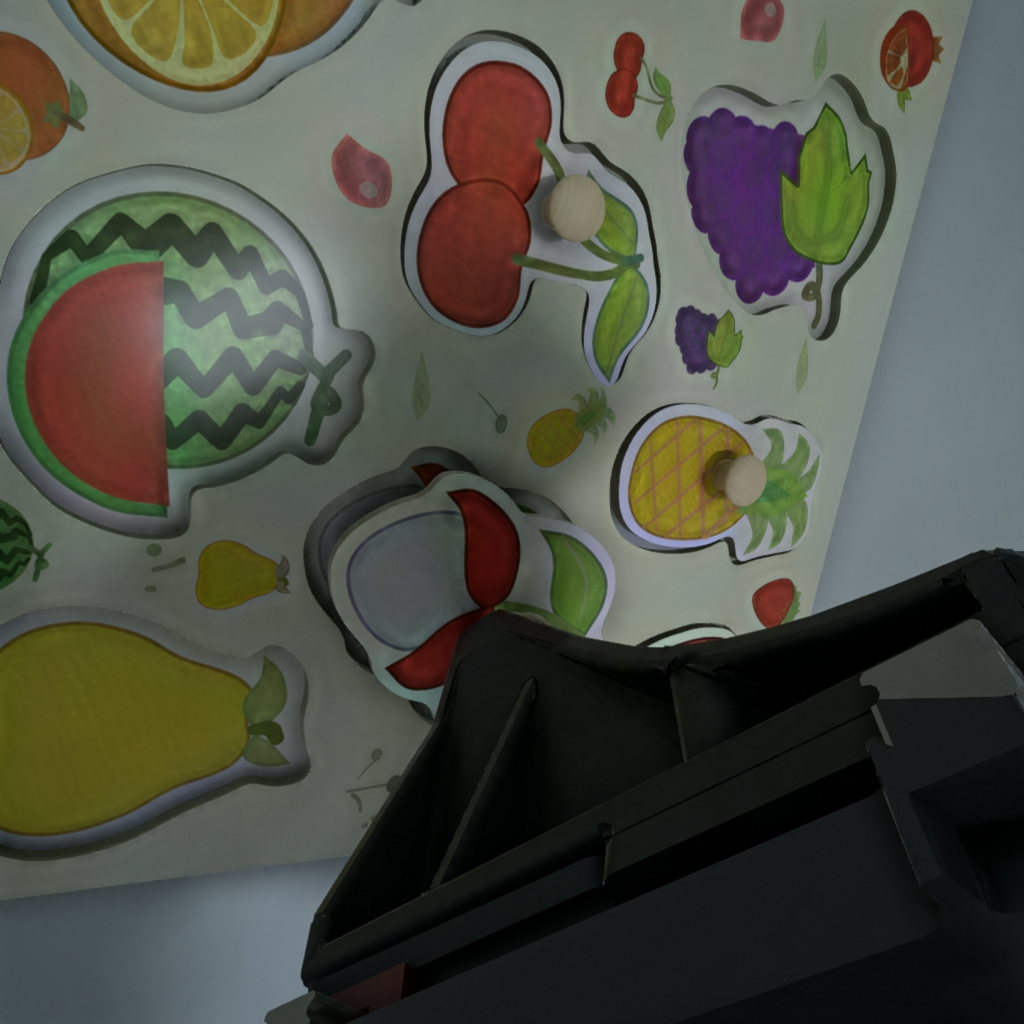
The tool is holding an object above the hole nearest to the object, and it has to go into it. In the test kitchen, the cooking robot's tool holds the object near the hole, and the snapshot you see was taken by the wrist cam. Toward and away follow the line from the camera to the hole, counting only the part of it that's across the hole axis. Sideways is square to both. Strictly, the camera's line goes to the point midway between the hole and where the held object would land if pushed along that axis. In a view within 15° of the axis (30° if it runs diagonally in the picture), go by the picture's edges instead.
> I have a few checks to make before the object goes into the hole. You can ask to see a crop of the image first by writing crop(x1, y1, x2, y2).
crop(130, 290, 650, 810)
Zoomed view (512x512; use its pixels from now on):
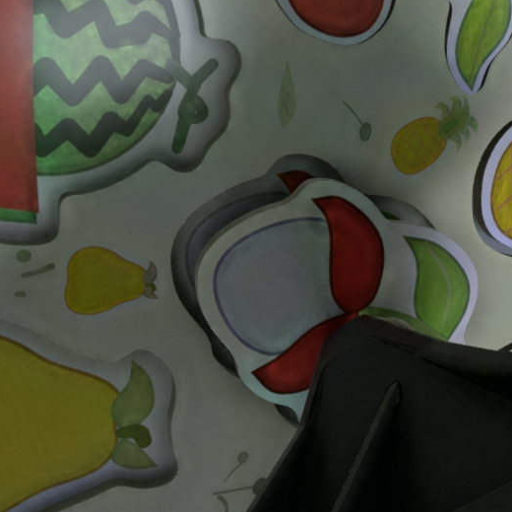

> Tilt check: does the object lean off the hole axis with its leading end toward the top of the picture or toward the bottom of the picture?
up

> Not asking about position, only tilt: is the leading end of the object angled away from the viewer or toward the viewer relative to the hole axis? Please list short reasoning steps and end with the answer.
If it were straight, the object would be seen about 35° from end-on
It's seen about 28° from end-on
Its back end leans 35 - 28 = 7° toward the viewer, so its leading end points away from the viewer
Answer: away

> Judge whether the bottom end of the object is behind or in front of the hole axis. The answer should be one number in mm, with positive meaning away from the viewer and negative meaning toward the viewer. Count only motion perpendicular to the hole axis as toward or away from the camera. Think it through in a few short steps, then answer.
Leading end at (357, 315), hole at (330, 292)
Gap along the axis ≈ 6.4 mm
Pushed straight in, it lands at (344, 306)
Its miss has a component of 20.0 px away from the viewer
Scale that way ≈ 3.65 px/mm
Offset = 20.0 / 3.65 = 5.5 mm
Answer: 5.5
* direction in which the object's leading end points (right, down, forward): [-0.35, -0.23, 0.91]
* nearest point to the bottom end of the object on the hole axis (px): (342, 301)
